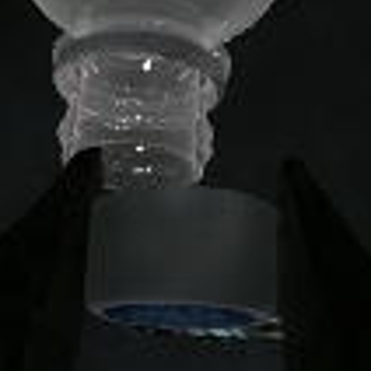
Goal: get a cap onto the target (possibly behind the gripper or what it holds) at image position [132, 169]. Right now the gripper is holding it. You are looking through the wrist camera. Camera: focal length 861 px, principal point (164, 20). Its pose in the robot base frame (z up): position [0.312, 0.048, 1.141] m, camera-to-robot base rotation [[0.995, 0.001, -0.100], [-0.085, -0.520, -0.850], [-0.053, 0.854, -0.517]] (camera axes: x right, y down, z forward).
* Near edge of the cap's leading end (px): (188, 185)
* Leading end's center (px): (183, 212)
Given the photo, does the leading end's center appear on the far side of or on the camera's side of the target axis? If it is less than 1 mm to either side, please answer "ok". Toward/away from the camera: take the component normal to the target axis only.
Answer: Camera's side
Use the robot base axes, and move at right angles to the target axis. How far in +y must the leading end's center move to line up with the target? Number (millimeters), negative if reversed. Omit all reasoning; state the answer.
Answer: -2.3
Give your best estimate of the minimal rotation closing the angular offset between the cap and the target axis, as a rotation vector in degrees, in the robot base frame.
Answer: [-4, 0, 0]
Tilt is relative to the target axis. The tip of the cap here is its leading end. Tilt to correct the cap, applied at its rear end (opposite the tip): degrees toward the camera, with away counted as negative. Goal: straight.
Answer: 4°
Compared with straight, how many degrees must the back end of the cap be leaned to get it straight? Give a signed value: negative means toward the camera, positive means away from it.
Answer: -4°
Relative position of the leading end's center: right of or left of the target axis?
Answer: Right
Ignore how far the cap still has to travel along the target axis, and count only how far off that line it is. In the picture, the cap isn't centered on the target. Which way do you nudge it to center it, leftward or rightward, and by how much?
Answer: Leftward, 9.1 mm
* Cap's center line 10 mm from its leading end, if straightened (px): (181, 273)
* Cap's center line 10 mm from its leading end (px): (181, 274)
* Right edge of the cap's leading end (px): (278, 217)
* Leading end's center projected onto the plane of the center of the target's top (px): (185, 165)
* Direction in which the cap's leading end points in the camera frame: [0.05, -0.89, 0.46]
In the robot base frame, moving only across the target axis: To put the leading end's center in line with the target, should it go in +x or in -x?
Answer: -x
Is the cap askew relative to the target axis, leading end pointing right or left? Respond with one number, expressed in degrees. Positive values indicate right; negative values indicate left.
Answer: 0
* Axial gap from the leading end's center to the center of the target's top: 8.3 mm
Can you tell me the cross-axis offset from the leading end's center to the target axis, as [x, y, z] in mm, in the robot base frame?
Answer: [-9.4, -2.3, 0.0]
